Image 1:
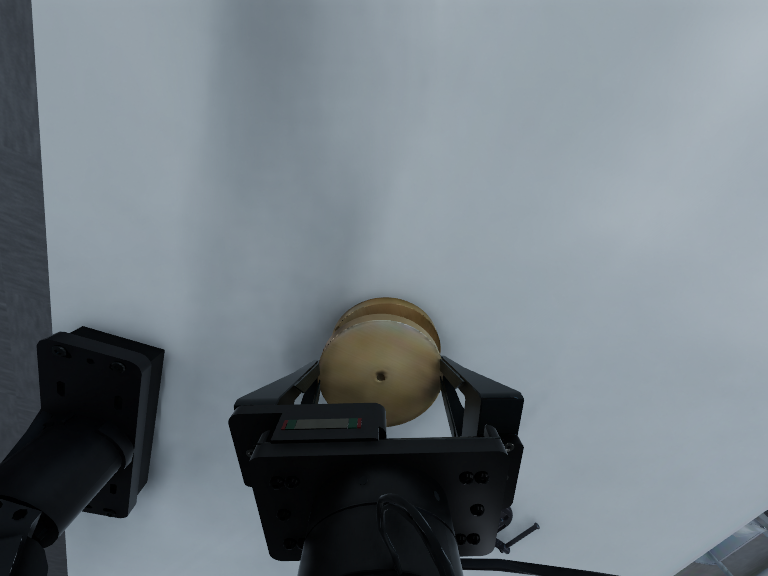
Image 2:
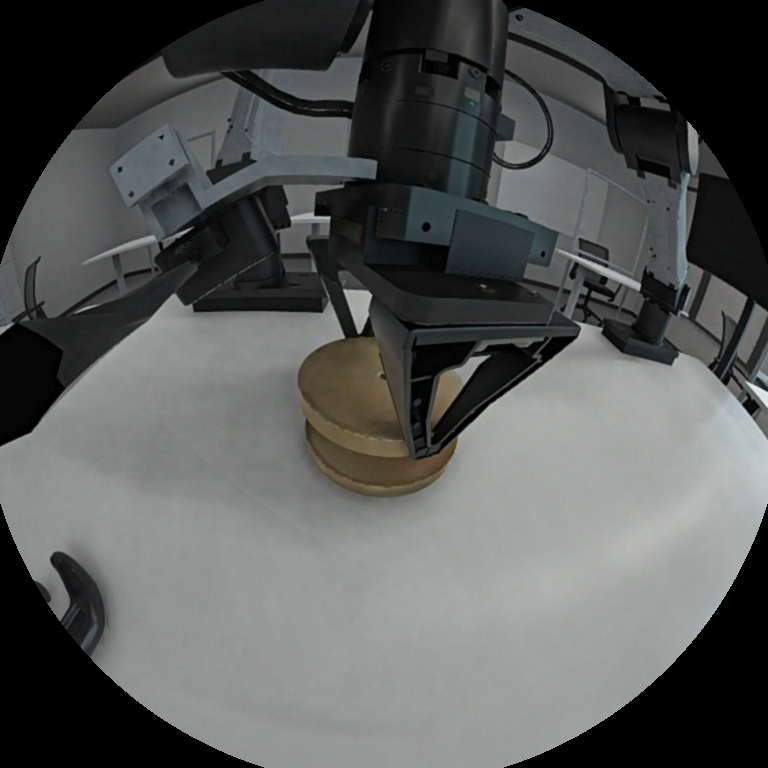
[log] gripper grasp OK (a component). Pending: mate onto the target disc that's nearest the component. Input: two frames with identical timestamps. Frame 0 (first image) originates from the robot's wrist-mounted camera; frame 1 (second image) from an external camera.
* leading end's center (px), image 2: (381, 392)
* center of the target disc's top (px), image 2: (382, 419)
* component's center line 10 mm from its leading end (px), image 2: (384, 377)
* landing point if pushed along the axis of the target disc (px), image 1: (380, 354)
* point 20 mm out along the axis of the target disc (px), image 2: (385, 393)
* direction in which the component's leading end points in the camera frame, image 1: [-0.02, -0.32, 0.95]
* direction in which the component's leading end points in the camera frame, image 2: [-0.14, 0.80, 0.59]
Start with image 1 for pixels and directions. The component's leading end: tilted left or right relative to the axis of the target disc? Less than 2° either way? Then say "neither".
neither
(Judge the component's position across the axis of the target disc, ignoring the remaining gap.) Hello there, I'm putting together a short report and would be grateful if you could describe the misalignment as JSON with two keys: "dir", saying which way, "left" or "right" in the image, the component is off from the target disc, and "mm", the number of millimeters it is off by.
{"dir": "left", "mm": 3.9}
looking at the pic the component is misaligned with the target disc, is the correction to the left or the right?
to the right
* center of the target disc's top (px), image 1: (385, 353)
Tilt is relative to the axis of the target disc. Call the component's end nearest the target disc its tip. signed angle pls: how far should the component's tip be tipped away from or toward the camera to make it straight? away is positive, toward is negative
-4.1°
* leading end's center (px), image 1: (380, 368)
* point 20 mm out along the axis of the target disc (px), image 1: (385, 369)
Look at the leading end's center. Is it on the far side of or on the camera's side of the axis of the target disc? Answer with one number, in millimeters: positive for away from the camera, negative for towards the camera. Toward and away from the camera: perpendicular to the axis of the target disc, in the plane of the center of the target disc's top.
+0.5
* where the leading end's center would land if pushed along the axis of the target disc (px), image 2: (379, 415)
